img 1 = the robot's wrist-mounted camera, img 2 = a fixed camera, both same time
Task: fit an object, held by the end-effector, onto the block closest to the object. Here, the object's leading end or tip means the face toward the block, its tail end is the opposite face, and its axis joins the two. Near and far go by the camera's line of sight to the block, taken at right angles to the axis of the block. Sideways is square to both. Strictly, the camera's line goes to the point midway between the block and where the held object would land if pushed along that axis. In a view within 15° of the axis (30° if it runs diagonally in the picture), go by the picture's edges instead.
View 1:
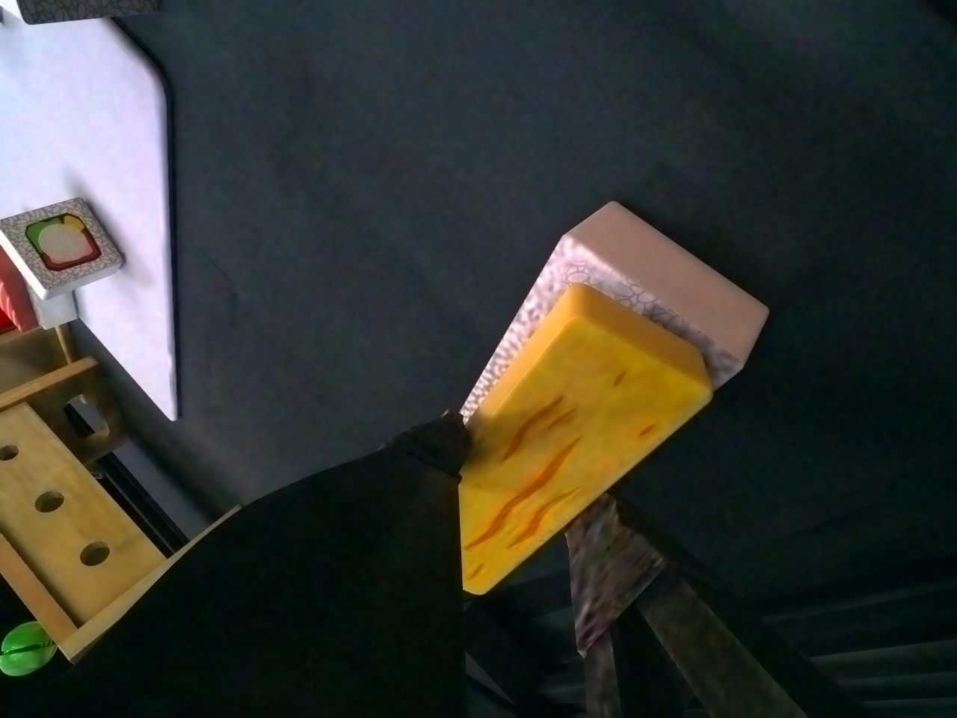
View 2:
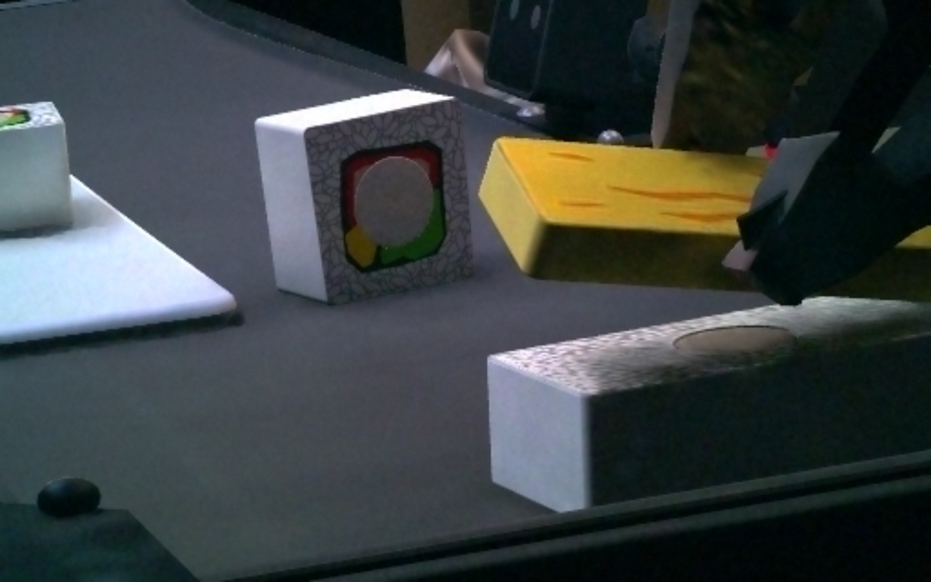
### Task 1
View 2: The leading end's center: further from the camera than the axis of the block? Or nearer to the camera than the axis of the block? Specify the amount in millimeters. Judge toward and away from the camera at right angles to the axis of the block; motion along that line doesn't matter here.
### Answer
nearer, 1 mm
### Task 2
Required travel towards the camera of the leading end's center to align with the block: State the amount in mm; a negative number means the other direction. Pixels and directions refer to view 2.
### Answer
-1
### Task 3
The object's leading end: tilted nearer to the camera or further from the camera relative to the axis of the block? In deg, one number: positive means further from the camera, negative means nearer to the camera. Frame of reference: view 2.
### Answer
18
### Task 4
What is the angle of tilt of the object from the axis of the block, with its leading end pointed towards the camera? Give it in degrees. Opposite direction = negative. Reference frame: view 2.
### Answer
-18
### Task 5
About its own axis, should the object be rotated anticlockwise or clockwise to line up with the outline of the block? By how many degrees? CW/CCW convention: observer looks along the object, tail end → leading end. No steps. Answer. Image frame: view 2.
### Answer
anticlockwise, 4 degrees
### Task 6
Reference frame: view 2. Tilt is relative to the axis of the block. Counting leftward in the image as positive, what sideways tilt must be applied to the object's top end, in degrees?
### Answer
20°
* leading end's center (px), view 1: (520, 450)
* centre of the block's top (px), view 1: (558, 405)
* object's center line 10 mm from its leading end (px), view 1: (516, 490)
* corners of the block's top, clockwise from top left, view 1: (565, 225), (749, 366), (554, 526), (447, 428)
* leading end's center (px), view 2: (718, 249)
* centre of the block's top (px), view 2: (733, 338)
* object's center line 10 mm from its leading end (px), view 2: (736, 196)
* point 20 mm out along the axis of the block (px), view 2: (724, 215)
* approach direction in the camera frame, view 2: [0.08, 0.98, 0.20]
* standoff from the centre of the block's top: 15 mm
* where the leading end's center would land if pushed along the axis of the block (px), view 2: (725, 340)
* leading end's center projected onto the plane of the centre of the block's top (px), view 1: (556, 410)
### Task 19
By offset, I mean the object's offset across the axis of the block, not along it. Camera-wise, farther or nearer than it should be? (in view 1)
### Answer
Farther
